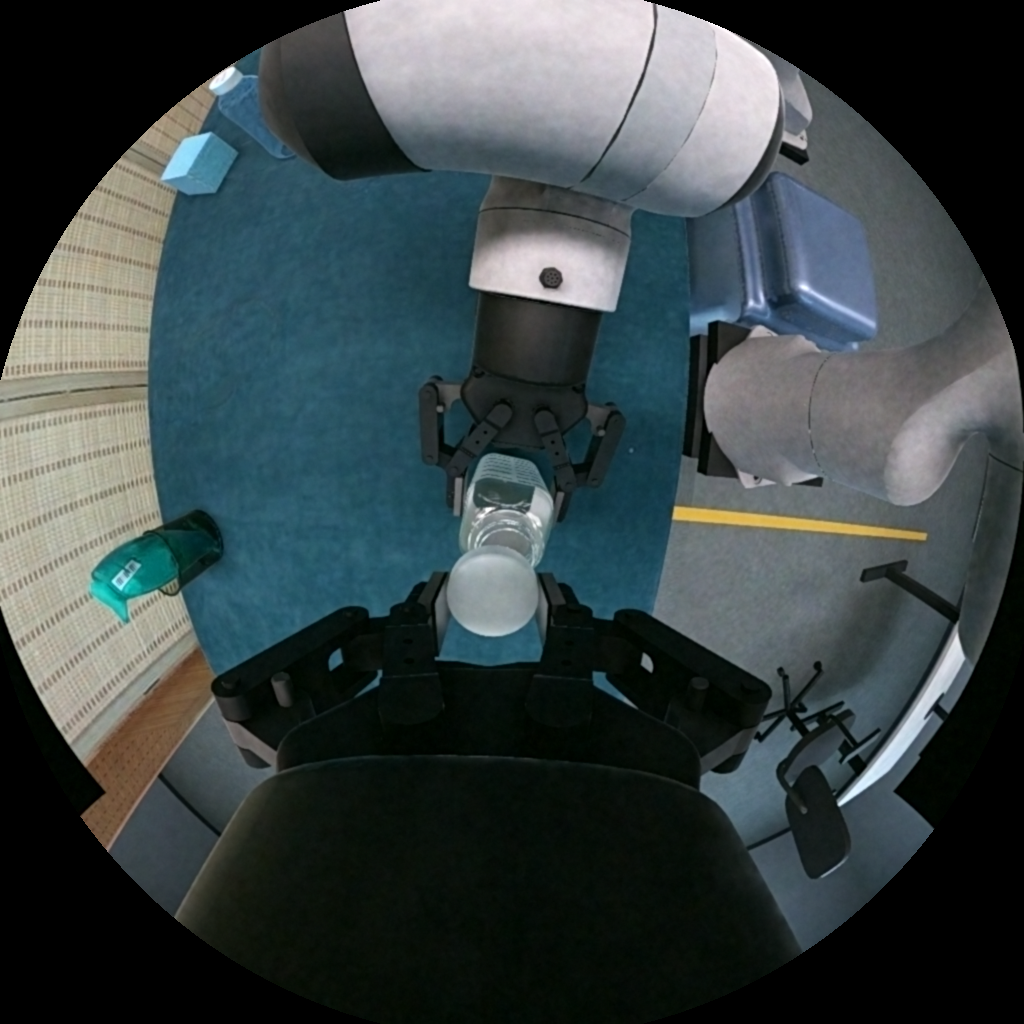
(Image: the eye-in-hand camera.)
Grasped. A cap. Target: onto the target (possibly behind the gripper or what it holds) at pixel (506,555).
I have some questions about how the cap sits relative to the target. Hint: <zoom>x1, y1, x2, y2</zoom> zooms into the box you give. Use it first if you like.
<zoom>420, 470, 570, 620</zoom>
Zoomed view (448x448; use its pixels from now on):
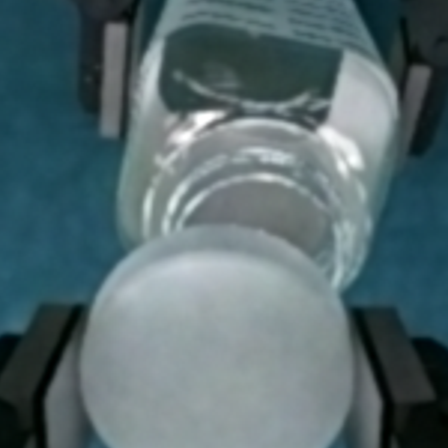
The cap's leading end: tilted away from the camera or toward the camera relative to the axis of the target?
away
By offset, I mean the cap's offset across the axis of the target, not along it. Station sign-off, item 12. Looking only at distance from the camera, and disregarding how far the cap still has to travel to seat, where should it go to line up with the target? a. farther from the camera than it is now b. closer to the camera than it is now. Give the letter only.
a
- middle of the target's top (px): [257, 256]
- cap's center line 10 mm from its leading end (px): [216, 377]
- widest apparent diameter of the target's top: 177 px
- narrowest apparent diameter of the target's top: 158 px
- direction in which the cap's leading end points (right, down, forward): [-0.03, -0.22, 0.98]
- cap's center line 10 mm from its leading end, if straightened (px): [216, 383]
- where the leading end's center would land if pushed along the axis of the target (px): [222, 240]
